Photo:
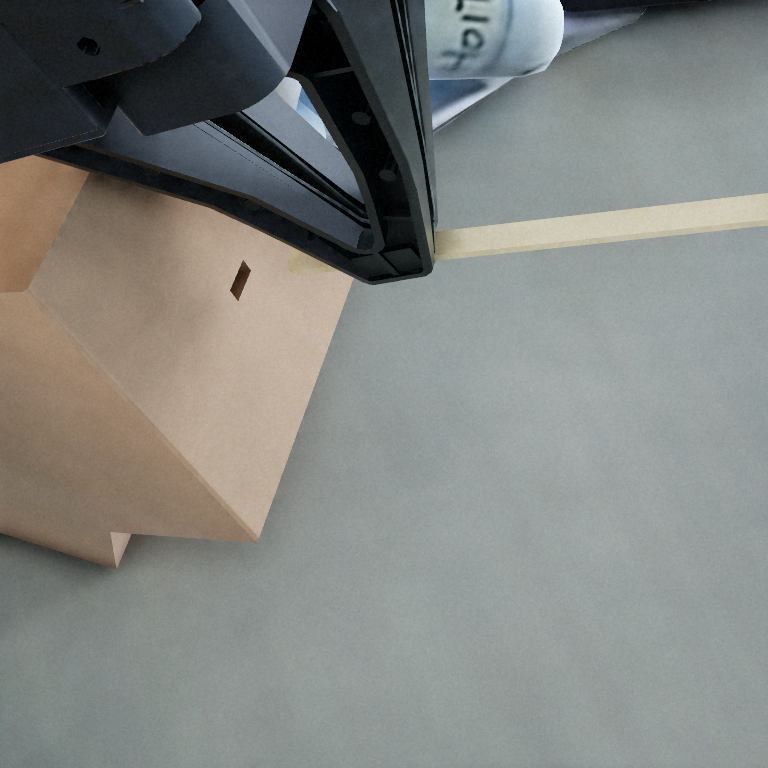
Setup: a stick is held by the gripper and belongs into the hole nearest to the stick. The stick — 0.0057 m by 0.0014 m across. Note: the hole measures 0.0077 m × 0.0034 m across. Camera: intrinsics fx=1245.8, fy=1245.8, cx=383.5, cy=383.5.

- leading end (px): [289, 262]
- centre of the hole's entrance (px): [240, 280]
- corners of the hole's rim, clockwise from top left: [243, 259], [251, 270], [238, 301], [229, 290]
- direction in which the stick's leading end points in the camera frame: [-0.91, 0.06, 0.41]
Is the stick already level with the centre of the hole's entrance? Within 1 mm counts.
no
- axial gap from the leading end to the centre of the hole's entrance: 11 mm
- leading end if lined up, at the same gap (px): [289, 278]
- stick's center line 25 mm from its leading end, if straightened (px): [407, 256]
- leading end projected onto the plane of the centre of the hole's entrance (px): [240, 264]
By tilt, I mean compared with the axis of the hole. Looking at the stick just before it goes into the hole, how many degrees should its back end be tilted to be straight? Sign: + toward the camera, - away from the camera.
+4°
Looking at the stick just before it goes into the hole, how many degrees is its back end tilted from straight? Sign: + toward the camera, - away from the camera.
-4°
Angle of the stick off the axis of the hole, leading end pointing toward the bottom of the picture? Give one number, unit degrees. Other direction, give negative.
3
